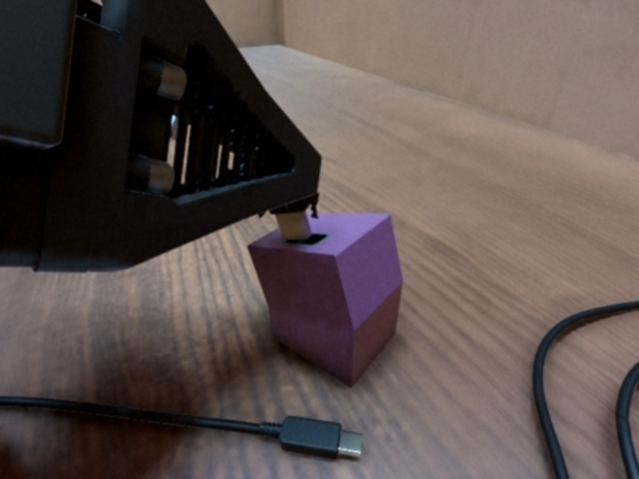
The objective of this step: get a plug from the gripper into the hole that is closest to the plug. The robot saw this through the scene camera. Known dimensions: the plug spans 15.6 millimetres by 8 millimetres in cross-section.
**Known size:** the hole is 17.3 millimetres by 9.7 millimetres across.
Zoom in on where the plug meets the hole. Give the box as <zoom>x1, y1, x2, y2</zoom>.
<zoom>240, 180, 350, 290</zoom>
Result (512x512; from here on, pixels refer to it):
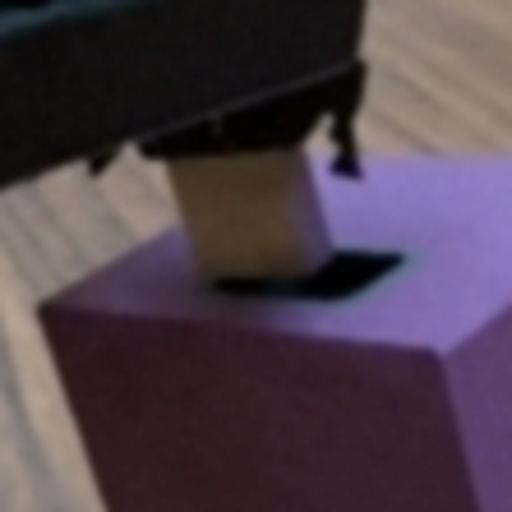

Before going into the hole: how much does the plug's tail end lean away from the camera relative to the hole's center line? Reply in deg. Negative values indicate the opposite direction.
+0.2

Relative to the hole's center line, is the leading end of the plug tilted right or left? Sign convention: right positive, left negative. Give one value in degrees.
-0.1

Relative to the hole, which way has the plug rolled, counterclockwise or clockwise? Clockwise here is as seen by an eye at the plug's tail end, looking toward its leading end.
Counterclockwise

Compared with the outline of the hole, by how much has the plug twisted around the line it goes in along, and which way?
Anticlockwise, 10.9°.
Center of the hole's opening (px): [306, 272]
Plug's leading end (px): [266, 265]
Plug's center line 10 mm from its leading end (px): [234, 157]
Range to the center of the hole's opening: 14.6 cm
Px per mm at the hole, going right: 11.6
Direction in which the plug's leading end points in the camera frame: [0.25, 0.91, 0.34]
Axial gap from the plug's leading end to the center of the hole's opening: 1.4 mm
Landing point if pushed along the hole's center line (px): [270, 280]
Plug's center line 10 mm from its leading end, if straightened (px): [234, 157]
